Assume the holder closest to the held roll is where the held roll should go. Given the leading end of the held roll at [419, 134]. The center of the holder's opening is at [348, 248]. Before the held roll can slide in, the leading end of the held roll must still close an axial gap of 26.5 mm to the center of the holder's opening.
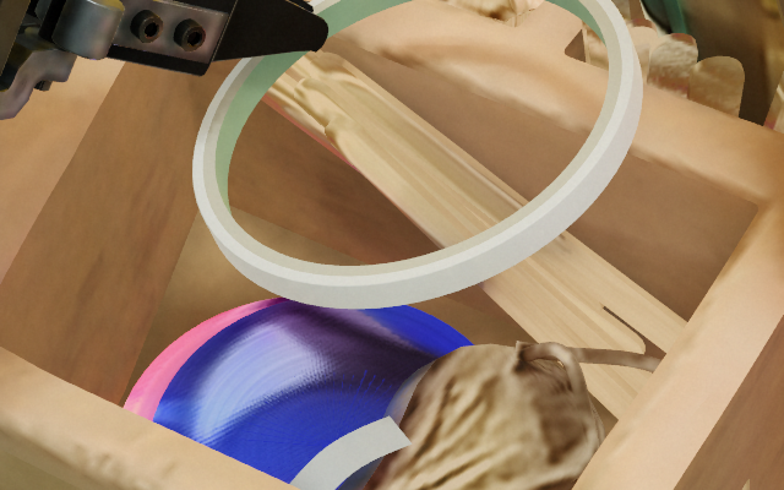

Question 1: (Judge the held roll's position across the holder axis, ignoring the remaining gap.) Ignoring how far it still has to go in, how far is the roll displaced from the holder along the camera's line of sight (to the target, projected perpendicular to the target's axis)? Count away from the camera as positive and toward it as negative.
+5 mm
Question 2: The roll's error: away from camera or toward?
Away from the camera.
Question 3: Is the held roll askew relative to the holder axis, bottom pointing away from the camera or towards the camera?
towards
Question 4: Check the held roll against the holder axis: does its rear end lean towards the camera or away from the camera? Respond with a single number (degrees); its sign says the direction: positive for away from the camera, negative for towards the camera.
+9
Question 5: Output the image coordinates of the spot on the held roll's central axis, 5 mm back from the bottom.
[411, 115]
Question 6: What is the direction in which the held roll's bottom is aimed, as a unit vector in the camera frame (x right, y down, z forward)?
[0.32, 0.66, 0.68]
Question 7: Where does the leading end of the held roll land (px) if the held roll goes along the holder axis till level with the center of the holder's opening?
[426, 220]
